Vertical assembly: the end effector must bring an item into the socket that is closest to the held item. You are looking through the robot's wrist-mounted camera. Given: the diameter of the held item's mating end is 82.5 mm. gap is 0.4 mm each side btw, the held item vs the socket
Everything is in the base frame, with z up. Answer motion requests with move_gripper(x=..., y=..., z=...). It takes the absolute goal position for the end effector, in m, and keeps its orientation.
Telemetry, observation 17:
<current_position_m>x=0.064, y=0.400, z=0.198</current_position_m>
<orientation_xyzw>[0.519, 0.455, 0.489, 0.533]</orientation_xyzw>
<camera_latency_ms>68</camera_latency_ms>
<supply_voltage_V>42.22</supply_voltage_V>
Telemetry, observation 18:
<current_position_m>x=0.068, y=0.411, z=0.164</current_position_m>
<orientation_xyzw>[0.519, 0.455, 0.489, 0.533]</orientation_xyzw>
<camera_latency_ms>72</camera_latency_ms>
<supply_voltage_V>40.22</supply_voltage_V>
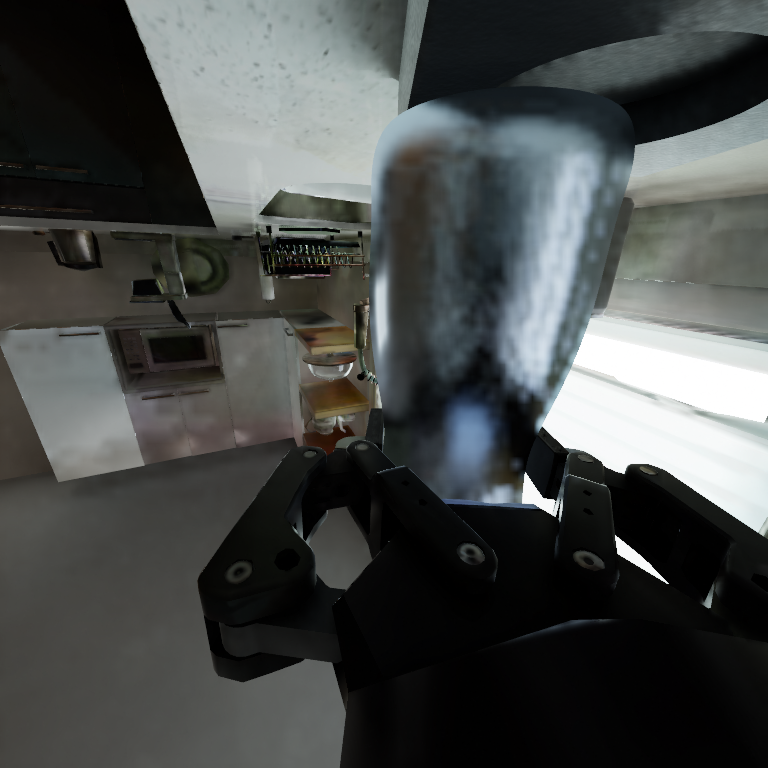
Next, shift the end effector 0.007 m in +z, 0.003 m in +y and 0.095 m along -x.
move_gripper(x=-0.027, y=0.414, z=0.171)
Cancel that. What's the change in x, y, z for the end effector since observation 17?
x=0.004, y=0.011, z=-0.034
